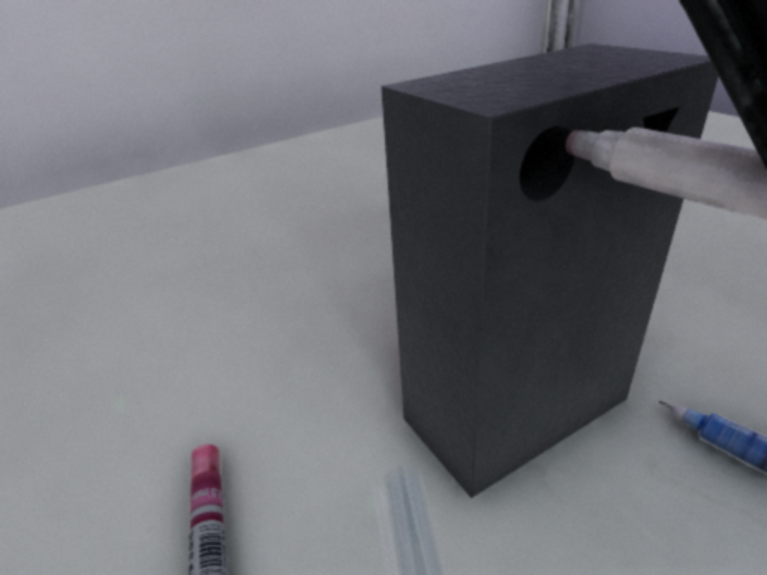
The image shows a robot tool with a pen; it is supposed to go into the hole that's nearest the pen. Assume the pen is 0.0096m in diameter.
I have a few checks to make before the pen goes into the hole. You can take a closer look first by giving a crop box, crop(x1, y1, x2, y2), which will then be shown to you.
crop(470, 10, 740, 280)
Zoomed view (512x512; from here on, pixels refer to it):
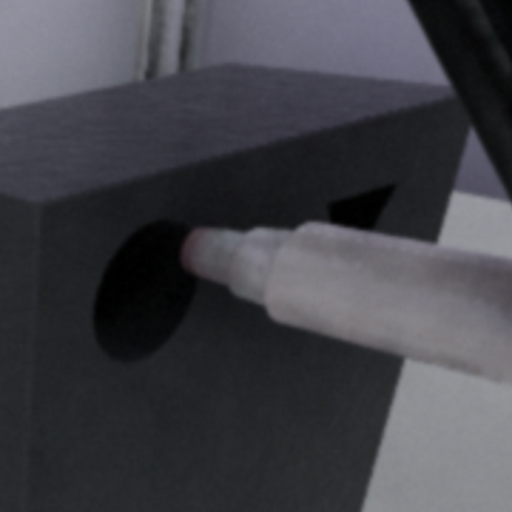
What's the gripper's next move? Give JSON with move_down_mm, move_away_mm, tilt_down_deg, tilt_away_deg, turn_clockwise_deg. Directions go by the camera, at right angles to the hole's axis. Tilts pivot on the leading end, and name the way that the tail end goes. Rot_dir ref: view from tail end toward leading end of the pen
{"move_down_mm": 5.6, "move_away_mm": -2.0, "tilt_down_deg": 3, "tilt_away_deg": -2, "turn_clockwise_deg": 0}
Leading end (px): (187, 247)
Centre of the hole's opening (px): (147, 293)
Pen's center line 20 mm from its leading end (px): (370, 290)
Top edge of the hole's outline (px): (177, 221)
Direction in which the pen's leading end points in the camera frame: [-0.56, -0.40, 0.72]
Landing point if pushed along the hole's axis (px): (179, 245)
